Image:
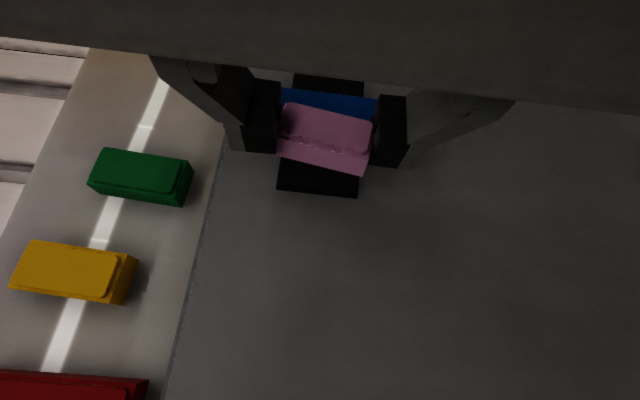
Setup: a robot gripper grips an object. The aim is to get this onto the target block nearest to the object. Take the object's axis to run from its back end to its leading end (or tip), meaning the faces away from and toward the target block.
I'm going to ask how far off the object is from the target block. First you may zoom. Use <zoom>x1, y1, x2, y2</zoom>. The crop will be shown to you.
<zoom>150, 30, 390, 270</zoom>
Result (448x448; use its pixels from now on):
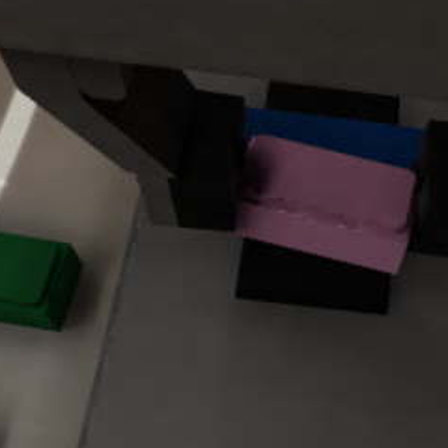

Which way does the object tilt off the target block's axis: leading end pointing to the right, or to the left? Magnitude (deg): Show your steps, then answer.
Leading end at (322, 220)
10 mm back along its center line: (327, 184)
If it were straight, that would be at (326, 190)
The difference has a component of 0.4 px to the right
At about 5.71 px/mm, that's 0.4 / 5.71 = 0.1 mm
Its back end leans asin(0.1 / 10) = 1° that way, so its leading end points to the left
So: 1° left

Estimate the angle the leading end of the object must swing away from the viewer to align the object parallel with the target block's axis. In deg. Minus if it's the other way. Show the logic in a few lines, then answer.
Leading end at (322, 220)
10 mm back along its center line: (327, 184)
If it were straight, that would be at (326, 190)
The difference has a component of 6.3 px away from the viewer
At about 4.81 px/mm, that's 6.3 / 4.81 = 1.3 mm
Its back end leans asin(1.3 / 10) = 7° that way, so its leading end points toward the viewer
So: 7

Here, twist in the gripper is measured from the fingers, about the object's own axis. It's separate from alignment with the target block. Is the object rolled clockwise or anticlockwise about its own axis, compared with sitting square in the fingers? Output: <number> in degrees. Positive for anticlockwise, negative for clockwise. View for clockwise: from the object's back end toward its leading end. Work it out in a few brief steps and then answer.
Across its leading end, its midline runs from (241, 200) to (404, 241)
Square in the fingers, that would run from (238, 211) to (405, 230)
So it's rolled about 10° clockwise
So: -10

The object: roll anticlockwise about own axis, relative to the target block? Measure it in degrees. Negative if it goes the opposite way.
-9

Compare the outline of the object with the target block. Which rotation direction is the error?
Clockwise

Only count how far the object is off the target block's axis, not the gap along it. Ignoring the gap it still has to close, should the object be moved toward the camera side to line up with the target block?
No

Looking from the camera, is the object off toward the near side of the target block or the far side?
Near side
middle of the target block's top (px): (330, 142)
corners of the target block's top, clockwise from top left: (225, 102), (439, 129), (438, 184), (215, 156)
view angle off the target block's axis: 38°
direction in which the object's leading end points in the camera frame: [-0.09, 0.49, 0.87]
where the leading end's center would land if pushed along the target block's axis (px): (320, 231)
